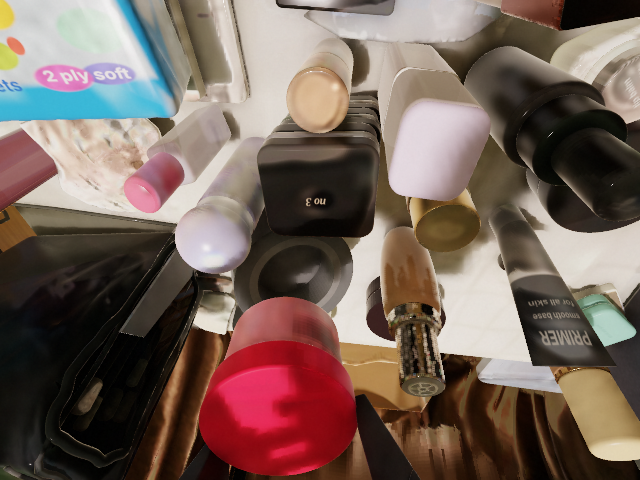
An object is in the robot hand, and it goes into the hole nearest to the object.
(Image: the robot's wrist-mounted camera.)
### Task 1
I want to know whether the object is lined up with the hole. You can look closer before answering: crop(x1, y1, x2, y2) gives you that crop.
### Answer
crop(80, 140, 420, 480)
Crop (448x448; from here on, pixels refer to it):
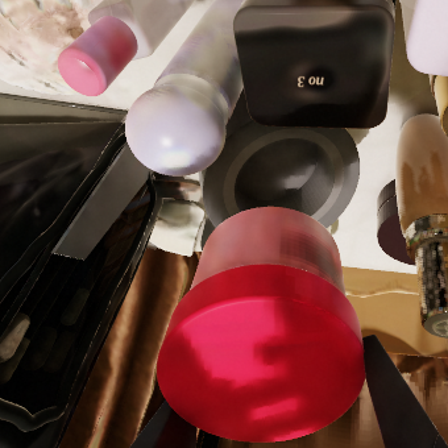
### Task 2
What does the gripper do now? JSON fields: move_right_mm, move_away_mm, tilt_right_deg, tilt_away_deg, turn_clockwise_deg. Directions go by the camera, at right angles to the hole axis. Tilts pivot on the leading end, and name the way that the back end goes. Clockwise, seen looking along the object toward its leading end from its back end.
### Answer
{"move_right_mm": 18.7, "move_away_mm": 16.6, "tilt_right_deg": 15, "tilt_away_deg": 9, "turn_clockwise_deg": 0}
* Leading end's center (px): (271, 263)
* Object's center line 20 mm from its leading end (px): (268, 306)
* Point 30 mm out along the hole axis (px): (304, 220)
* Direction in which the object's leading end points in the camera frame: [-0.05, -0.39, 0.92]
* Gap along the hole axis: 61.4 mm
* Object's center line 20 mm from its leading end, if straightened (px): (287, 306)
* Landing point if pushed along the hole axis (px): (240, 175)
